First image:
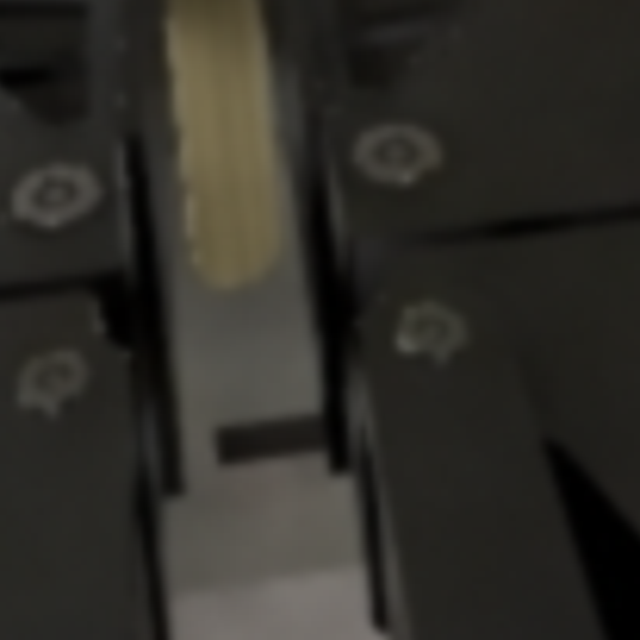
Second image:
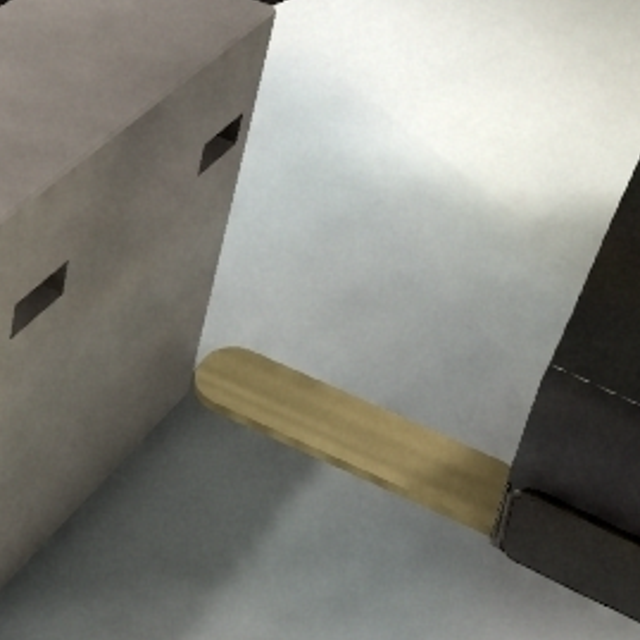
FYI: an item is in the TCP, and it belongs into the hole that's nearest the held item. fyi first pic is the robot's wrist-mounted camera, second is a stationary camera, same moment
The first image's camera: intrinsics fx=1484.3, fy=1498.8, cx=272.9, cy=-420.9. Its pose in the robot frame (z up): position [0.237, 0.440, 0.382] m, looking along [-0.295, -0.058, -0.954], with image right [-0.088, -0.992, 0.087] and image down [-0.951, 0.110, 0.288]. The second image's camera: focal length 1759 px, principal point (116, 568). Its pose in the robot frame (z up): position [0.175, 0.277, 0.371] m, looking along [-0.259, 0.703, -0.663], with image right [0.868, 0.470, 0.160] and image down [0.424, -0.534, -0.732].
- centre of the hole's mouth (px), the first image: (272, 438)
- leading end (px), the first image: (239, 279)
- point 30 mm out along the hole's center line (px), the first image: (247, 215)
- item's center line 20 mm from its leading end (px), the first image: (224, 122)
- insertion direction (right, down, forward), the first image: [0.09, 0.95, 0.30]
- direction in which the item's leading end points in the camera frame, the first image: [0.07, 0.95, 0.31]
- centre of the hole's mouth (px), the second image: (39, 299)
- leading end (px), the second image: (200, 366)
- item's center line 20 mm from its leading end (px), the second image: (350, 433)
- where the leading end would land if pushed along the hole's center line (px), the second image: (45, 296)
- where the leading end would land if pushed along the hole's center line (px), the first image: (258, 437)

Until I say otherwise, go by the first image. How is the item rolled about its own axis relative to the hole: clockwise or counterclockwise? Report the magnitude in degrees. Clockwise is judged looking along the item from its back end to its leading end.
14.5° counterclockwise

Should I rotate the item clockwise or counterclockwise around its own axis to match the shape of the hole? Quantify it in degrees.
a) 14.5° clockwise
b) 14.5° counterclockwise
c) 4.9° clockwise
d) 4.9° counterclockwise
a

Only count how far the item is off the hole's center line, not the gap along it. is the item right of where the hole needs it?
no
